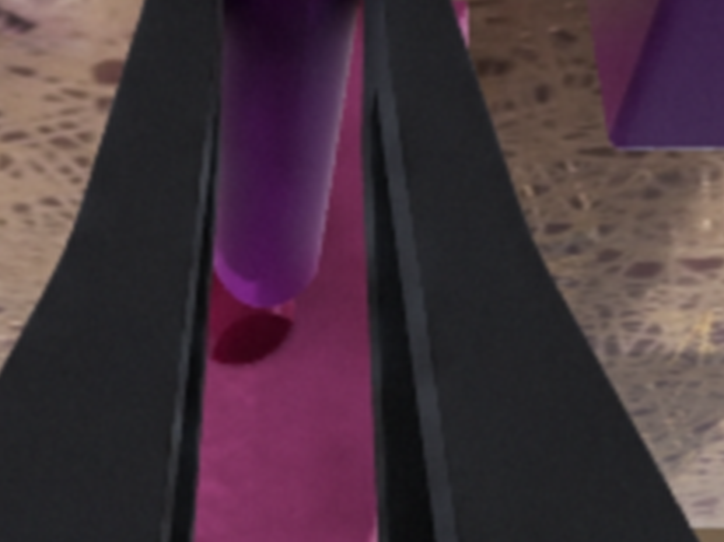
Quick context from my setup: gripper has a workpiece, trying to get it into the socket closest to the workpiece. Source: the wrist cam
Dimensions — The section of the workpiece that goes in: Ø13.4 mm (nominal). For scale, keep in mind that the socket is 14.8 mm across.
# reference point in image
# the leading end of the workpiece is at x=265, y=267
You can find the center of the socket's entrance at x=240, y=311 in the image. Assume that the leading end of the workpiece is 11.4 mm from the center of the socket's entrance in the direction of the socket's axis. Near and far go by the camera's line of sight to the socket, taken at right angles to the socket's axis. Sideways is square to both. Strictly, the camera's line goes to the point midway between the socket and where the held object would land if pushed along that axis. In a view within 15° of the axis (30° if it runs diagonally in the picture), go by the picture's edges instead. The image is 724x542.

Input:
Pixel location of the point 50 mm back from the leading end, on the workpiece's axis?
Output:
x=282, y=61
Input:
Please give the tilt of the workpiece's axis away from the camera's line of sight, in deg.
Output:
24 degrees
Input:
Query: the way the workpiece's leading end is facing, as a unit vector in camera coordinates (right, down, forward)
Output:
[-0.10, 0.56, 0.82]
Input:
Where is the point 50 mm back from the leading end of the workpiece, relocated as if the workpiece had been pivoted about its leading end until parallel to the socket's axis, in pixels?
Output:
x=193, y=58
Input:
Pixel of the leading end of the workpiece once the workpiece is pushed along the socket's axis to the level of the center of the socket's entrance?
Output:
x=277, y=302
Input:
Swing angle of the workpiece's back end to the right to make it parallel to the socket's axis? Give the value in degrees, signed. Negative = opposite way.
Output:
-9
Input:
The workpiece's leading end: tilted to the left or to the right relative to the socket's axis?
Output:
Left
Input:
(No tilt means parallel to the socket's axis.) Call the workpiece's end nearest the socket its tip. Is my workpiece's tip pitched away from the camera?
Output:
Yes.
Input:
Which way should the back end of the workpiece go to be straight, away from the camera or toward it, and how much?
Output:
Away from the camera, 4 degrees.
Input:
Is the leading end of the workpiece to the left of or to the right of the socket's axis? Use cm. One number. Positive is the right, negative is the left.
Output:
0.51
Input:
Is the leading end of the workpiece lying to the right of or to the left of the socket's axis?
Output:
Right
